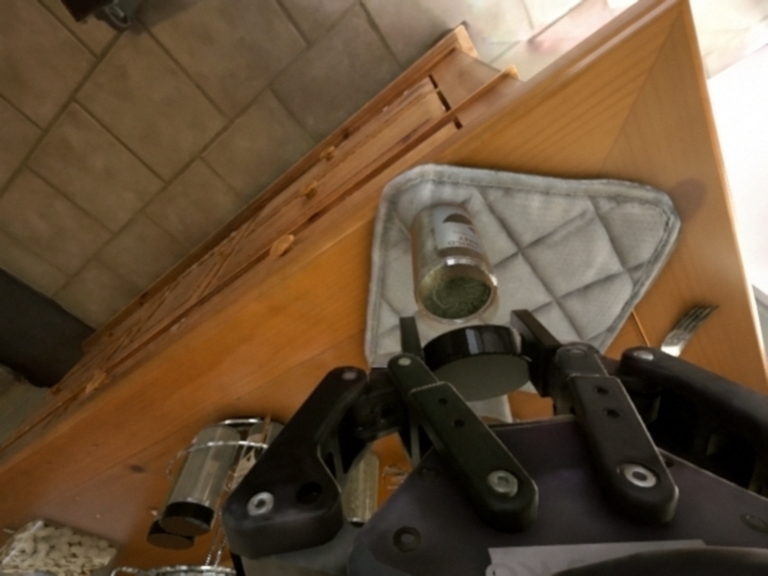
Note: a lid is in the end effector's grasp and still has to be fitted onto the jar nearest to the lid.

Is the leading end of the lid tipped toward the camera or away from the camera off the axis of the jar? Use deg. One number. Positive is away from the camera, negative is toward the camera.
-15

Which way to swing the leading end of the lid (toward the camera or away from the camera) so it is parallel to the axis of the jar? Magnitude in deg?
15° away

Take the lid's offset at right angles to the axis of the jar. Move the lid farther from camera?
Yes

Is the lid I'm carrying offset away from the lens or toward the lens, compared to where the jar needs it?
It's offset toward the lens.
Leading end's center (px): (471, 353)
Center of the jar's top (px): (458, 308)
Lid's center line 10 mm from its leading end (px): (476, 375)
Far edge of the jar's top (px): (464, 336)
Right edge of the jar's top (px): (499, 299)
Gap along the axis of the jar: 0.0347 m
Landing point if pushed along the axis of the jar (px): (459, 301)
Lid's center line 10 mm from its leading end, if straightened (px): (475, 372)
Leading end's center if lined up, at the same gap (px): (469, 360)
